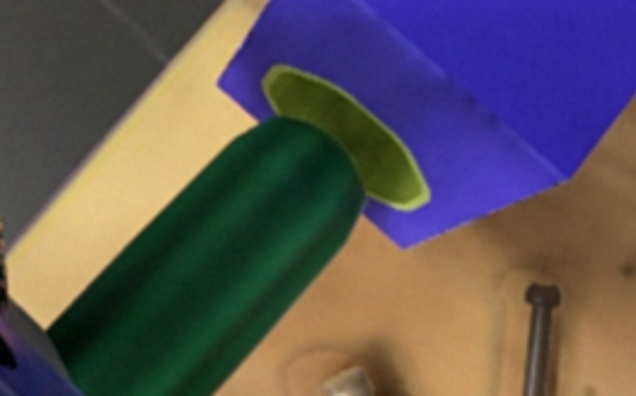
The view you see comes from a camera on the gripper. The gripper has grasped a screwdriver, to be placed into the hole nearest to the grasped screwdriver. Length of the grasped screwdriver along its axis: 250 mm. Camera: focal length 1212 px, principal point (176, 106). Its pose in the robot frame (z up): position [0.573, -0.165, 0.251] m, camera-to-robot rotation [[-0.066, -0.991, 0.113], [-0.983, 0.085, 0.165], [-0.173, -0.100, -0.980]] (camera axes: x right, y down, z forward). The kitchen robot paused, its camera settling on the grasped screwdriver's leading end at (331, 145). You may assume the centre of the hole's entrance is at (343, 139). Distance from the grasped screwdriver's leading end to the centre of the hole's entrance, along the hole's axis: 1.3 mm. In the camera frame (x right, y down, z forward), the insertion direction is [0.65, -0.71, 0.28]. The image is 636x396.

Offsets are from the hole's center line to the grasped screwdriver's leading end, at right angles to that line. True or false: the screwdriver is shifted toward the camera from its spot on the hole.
False
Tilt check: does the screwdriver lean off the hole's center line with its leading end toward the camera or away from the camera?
toward
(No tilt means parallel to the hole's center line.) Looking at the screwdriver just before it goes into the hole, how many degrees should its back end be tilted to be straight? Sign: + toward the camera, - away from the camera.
+6°
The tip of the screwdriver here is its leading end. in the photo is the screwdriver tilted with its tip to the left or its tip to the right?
right
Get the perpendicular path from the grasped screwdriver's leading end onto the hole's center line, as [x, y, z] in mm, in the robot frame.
[-0.2, -1.0, 1.5]
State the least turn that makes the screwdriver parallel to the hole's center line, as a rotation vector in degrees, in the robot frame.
[4, 3, 3]
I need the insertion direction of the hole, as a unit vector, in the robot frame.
[0.69, -0.65, -0.32]
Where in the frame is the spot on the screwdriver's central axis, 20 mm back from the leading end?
(239, 243)
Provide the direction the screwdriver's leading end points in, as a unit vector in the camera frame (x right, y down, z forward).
[0.69, -0.70, 0.18]
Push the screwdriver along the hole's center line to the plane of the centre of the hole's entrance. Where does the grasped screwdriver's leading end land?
(336, 139)
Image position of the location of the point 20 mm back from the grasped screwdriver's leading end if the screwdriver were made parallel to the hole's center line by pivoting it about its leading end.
(245, 245)
